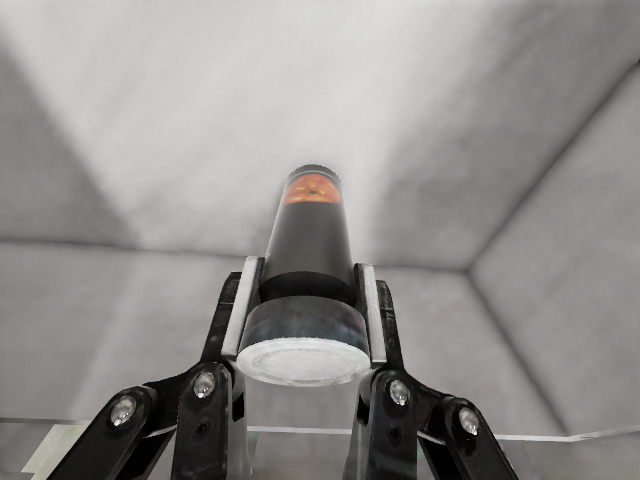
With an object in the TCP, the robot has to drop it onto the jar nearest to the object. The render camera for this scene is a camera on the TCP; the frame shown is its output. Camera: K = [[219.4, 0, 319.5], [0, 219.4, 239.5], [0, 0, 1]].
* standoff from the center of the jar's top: 11.3 mm
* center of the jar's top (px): (306, 304)
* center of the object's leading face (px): (306, 327)
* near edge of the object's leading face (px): (308, 295)
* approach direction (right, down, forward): [0.02, -0.67, 0.74]
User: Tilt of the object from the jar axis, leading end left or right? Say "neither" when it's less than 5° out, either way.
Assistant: neither
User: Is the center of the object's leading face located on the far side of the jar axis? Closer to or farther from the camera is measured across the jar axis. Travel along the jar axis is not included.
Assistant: no
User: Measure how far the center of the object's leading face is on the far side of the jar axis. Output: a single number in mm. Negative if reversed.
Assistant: -3.4
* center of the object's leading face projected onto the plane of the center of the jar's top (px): (308, 299)
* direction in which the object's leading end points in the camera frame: [0.00, -0.68, 0.73]
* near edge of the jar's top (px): (308, 271)
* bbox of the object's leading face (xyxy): [246, 295, 365, 350]
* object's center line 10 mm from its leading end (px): (304, 359)
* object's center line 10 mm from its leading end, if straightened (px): (304, 358)
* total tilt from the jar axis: 1°
